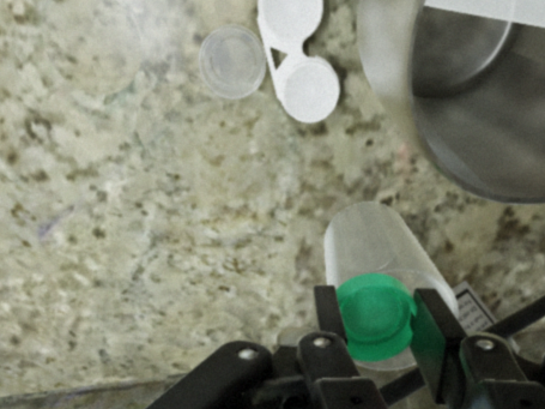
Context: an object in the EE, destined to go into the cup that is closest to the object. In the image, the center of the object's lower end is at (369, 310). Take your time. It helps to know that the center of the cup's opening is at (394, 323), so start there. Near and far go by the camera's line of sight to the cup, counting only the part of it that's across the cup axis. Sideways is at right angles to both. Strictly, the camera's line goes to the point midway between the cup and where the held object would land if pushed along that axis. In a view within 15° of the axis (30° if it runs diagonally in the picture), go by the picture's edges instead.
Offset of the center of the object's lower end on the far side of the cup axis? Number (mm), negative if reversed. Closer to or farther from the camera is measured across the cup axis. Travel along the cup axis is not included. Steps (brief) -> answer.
Leading end at (369, 310), cup at (394, 323)
Gap along the axis ≈ 23.9 mm
Pushed straight in, it lands at (359, 275)
Its miss has a component of 56.3 px to the near side
Scale that way ≈ 2.02 px/mm
Offset = 56.3 / 2.02 = 27.9 mm
So: -27.9
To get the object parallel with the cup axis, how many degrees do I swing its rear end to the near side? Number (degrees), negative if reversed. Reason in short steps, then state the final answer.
Leading end at (369, 310)
10 mm back along its center line: (374, 326)
If it were straight, that would be at (374, 328)
The difference has a component of 2.3 px to the near side
At about 2.37 px/mm, that's 2.3 / 2.37 = 1.0 mm
Its rear end leans asin(1.0 / 10) = 6° that way, so its leading end points to the far side
So: -6
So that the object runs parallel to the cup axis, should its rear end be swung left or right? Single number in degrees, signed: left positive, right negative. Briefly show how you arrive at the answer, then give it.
Leading end at (369, 310)
10 mm back along its center line: (374, 326)
If it were straight, that would be at (374, 328)
The difference has a component of 0.1 px left
At about 3.06 px/mm, that's 0.1 / 3.06 = 0.0 mm
Its rear end leans asin(0.0 / 10) = 0° that way
So: 0
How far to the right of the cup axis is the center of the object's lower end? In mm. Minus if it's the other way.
-7.2
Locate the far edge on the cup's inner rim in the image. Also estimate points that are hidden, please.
(407, 365)
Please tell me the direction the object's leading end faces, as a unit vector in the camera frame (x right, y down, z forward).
[0.02, -0.47, 0.88]
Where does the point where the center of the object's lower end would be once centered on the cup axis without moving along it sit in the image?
(407, 361)
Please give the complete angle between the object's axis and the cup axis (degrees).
5 degrees
